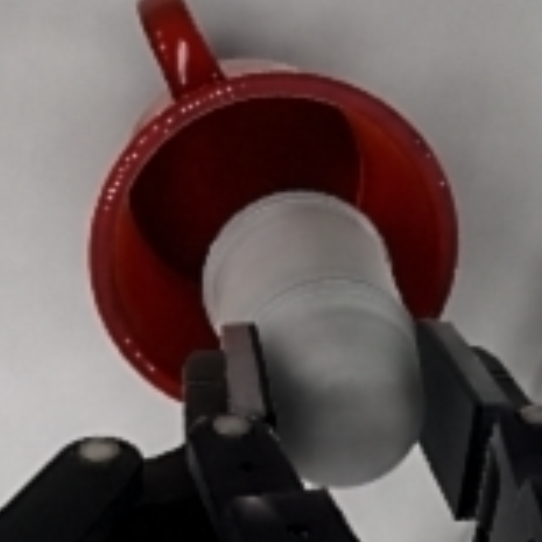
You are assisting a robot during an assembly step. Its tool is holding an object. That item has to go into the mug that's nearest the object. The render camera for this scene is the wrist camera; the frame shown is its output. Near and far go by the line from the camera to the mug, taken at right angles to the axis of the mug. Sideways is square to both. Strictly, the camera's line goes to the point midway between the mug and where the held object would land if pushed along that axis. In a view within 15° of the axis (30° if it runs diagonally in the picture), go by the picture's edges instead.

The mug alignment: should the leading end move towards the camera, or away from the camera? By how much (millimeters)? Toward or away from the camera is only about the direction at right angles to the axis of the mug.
towards, 5.4 mm

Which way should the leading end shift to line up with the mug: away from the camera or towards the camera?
towards
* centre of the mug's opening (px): (280, 262)
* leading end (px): (297, 282)
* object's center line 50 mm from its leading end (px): (334, 374)
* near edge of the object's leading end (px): (262, 197)
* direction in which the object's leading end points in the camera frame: [-0.02, -0.36, 0.93]
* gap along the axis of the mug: 2.4 mm
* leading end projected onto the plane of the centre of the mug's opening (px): (295, 278)
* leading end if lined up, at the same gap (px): (281, 265)
